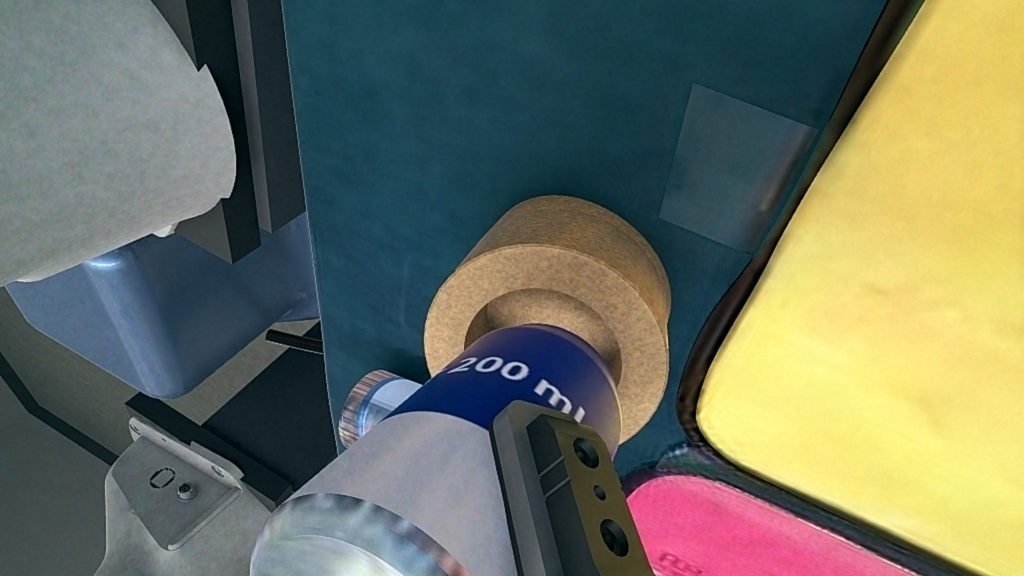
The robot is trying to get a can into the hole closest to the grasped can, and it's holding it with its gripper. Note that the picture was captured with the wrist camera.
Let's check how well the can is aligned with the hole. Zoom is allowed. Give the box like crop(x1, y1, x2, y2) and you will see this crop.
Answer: crop(330, 146, 760, 576)
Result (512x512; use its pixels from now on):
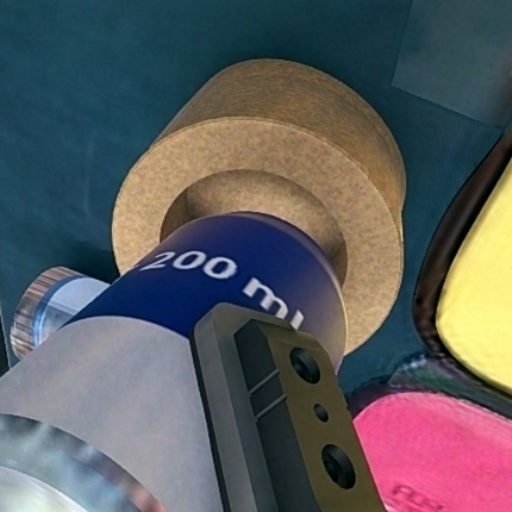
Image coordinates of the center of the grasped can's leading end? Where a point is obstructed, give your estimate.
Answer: (256, 293)
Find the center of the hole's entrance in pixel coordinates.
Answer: (250, 256)
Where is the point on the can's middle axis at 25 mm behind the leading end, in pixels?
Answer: (222, 339)
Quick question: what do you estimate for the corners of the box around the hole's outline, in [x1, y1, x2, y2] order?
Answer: [159, 169, 347, 334]
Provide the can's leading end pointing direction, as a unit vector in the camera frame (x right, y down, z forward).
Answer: [0.38, -0.28, 0.88]
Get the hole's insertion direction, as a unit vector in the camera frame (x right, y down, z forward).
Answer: [0.22, -0.40, 0.89]
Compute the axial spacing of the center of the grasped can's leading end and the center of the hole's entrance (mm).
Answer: 14.4
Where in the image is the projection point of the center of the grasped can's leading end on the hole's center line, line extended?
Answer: (241, 283)
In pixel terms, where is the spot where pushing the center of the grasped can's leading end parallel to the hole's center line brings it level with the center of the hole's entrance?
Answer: (264, 266)
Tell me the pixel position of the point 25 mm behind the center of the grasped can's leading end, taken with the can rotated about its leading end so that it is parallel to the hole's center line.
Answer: (239, 351)
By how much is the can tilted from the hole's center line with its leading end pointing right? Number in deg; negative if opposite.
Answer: +10.8
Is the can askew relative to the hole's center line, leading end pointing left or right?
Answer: Right
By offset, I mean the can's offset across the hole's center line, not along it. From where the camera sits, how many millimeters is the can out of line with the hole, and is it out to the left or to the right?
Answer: 4.7 mm, to the right
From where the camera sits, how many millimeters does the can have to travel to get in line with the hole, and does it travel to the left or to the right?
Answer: 4.7 mm, to the left
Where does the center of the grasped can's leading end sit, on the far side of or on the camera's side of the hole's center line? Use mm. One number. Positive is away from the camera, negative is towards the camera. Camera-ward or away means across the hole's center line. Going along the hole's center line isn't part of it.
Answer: +1.8
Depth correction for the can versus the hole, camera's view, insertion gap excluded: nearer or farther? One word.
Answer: nearer
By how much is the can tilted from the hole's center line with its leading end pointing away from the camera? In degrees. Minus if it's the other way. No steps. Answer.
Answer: +3.5
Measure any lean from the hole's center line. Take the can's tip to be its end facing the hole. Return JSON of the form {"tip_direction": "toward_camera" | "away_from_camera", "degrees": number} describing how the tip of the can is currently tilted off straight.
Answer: {"tip_direction": "away_from_camera", "degrees": 3.5}
